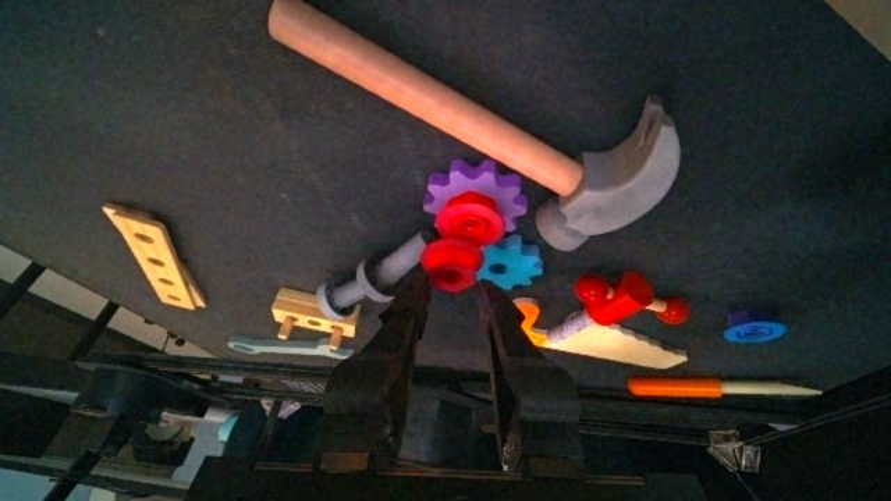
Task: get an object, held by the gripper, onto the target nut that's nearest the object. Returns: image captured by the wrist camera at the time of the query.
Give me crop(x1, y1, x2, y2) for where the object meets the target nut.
crop(360, 170, 540, 350)
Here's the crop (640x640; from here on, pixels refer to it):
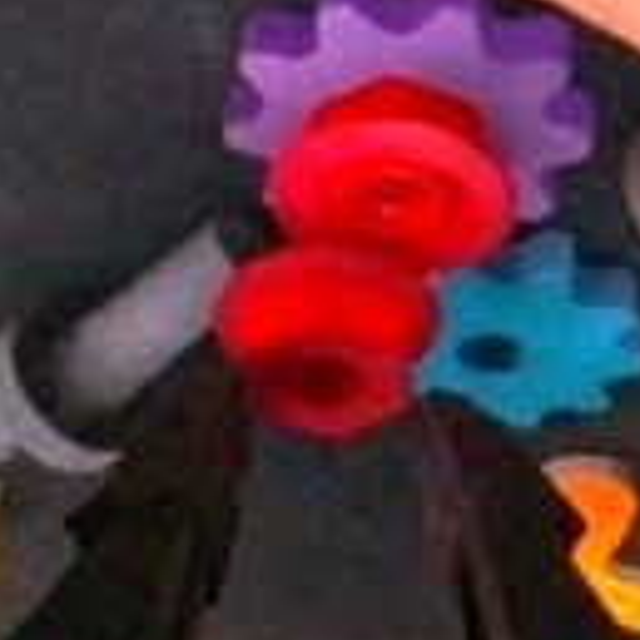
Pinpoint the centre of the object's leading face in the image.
(327, 316)
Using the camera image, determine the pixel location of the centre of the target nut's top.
(391, 208)
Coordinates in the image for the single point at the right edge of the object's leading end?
(440, 321)
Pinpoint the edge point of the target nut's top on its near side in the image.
(403, 124)
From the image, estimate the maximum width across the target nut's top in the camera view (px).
251 px
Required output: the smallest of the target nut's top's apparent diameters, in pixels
156 px
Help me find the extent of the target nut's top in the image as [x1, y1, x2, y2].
[266, 123, 517, 281]
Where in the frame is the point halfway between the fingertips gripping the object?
(331, 380)
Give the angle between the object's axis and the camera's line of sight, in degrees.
50.8°
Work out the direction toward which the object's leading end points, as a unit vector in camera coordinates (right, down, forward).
[0.02, -0.76, 0.65]
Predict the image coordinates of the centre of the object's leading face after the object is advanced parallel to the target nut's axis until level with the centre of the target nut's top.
(330, 292)
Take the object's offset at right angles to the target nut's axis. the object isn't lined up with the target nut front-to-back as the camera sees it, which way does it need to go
forward, toward the camera
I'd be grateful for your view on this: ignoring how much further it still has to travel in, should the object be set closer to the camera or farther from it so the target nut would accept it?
closer
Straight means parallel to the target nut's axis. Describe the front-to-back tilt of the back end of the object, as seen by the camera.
Leaning toward the camera
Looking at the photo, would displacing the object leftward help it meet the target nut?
No
